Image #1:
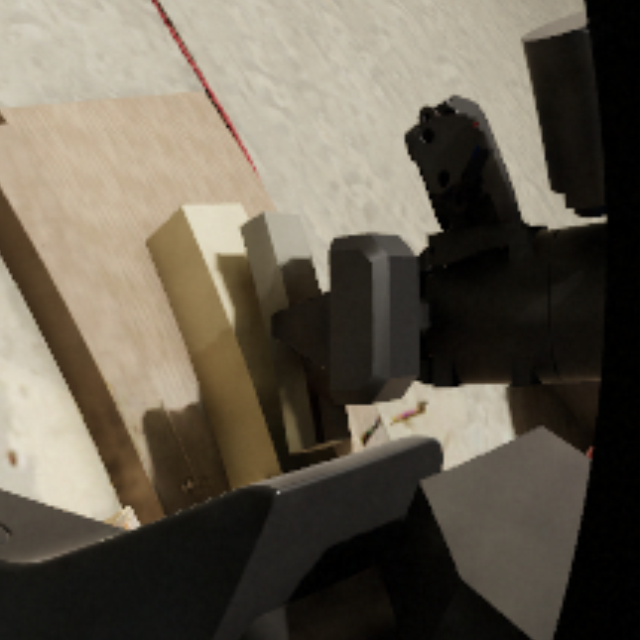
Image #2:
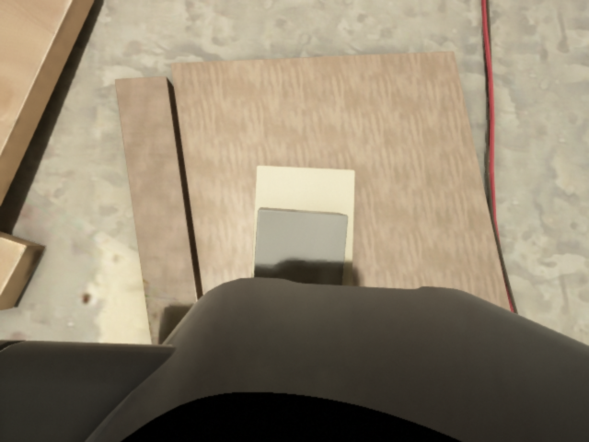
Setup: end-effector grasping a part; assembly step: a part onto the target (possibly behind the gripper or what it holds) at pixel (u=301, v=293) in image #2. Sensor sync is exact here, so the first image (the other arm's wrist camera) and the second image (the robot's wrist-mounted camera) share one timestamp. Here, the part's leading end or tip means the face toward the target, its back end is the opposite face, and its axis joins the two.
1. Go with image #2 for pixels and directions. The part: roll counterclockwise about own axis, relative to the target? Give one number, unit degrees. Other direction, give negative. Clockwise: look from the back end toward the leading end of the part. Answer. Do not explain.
-1

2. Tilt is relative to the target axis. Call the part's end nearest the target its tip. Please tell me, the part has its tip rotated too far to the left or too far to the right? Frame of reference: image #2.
Too far to the left.

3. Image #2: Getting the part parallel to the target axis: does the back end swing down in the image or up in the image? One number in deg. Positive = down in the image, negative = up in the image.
-10

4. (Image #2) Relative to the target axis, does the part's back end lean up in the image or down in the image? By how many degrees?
down, 10 degrees

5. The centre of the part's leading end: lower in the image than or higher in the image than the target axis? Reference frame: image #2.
lower

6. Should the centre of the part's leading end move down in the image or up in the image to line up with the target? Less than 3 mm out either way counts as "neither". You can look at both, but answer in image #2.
up
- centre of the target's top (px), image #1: (267, 335)
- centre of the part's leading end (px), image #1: (285, 337)
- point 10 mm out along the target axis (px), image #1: (280, 325)
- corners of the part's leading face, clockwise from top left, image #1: (238, 225), (275, 228), (325, 448), (289, 455)
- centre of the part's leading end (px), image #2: (292, 312)
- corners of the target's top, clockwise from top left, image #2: (256, 164), (356, 169), (349, 431), (242, 428)
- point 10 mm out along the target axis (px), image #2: (302, 297)
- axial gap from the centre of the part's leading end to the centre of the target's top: 13.6 mm
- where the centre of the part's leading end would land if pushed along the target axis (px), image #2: (291, 306)
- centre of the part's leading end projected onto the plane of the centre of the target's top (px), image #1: (267, 350)

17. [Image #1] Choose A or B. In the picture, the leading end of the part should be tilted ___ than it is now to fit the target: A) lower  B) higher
A

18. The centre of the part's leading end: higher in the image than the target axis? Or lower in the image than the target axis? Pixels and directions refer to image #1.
lower

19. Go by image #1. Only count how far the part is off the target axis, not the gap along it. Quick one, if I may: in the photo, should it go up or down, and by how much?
Up, 6.1 mm
